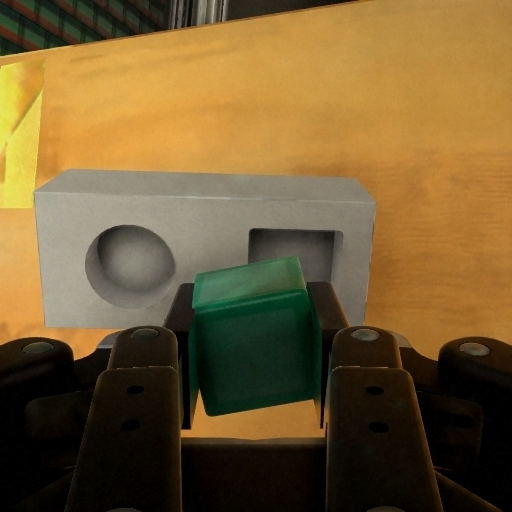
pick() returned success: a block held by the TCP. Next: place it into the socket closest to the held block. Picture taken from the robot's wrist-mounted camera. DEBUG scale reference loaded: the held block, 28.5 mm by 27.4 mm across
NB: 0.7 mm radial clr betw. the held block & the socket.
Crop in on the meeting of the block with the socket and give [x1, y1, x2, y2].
[130, 190, 400, 460]
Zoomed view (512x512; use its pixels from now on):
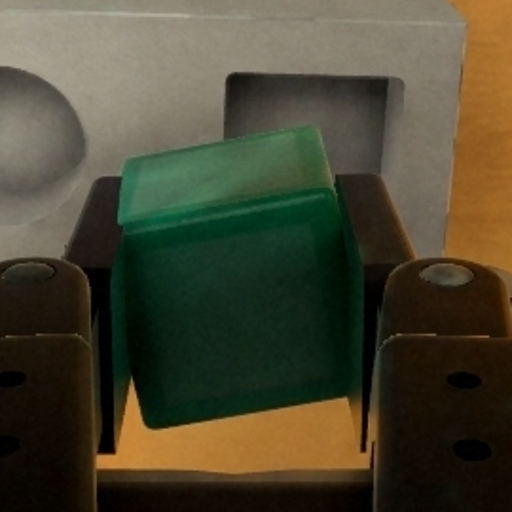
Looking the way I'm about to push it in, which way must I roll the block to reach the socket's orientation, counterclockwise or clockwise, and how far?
Clockwise, 13°.
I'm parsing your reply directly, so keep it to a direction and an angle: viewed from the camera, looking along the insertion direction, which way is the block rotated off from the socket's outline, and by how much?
counterclockwise 13°
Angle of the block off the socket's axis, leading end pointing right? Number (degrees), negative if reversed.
1
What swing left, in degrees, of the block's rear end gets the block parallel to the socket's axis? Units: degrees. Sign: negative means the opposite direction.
-1
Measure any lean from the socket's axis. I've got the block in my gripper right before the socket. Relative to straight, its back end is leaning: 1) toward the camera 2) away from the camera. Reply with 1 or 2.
1
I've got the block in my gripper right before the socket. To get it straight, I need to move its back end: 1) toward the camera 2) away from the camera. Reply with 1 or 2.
2
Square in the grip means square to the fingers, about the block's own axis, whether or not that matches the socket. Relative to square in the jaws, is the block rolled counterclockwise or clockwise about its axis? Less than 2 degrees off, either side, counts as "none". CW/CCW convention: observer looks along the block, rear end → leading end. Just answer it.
counterclockwise
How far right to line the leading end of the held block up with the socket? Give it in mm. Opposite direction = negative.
13.0
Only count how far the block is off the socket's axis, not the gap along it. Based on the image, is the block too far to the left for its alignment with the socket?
Yes
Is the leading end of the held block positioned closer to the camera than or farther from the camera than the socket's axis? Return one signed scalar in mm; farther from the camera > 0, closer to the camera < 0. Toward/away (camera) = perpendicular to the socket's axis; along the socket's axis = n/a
-2.0
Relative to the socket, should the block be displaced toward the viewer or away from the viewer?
Away from the viewer
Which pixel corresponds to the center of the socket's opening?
[311, 156]
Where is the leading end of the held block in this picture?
[236, 228]
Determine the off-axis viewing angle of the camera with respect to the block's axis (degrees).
21
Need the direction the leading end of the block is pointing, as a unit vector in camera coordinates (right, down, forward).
[0.00, -0.27, 0.96]
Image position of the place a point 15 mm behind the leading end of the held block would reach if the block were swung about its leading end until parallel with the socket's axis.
[239, 274]
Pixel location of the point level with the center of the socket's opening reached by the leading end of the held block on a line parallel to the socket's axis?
[233, 156]
